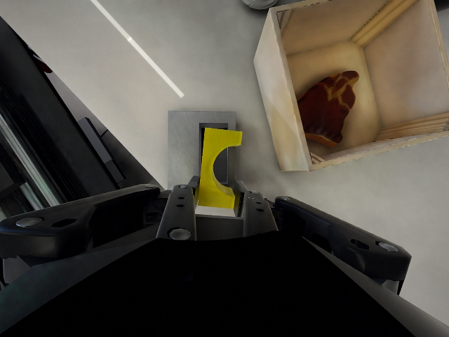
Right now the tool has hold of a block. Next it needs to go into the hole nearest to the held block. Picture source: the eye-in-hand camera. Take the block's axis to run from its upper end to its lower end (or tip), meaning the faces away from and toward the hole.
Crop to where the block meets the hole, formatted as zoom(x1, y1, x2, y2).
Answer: zoom(140, 90, 300, 250)
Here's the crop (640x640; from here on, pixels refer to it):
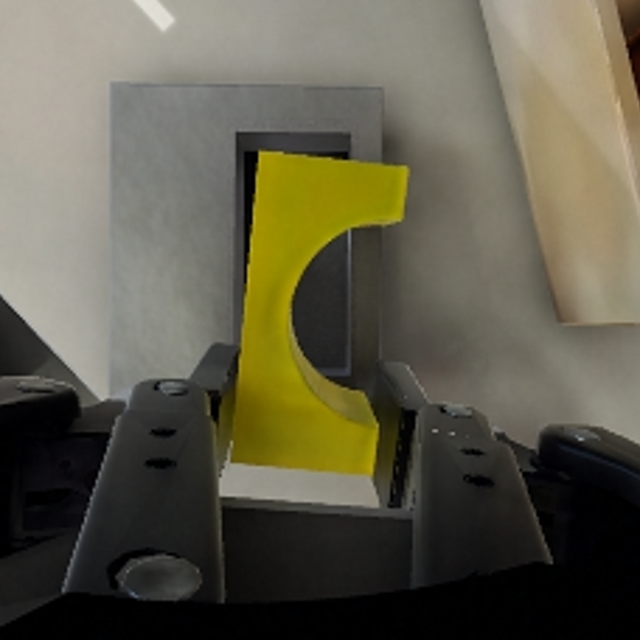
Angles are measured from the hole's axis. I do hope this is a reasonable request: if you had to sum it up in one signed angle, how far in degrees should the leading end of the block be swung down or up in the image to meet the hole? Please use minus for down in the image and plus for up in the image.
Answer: -5.4°
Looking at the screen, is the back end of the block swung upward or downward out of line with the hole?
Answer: downward
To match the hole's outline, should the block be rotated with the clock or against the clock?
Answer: against
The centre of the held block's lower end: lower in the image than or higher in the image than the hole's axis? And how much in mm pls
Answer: 12.6 mm lower
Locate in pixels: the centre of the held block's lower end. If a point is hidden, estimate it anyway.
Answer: (314, 303)
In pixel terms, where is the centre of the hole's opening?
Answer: (292, 254)
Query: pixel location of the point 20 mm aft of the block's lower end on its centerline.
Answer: (316, 312)
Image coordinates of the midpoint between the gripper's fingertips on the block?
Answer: (305, 396)
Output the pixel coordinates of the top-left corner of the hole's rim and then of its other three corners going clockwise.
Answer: (234, 131), (351, 133), (349, 376), (233, 375)
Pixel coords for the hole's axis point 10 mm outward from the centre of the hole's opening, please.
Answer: (290, 251)
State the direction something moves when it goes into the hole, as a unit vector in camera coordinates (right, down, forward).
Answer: [-0.02, -0.01, 1.00]
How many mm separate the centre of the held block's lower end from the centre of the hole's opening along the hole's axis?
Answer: Hard to tell from nearly end-on: roughly 0 to 14 mm. A look from the side would help.
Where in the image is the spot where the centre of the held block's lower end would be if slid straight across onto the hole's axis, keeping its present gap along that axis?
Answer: (291, 251)
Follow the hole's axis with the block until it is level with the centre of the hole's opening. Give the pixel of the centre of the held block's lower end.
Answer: (315, 304)
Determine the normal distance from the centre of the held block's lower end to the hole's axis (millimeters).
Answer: 13.8
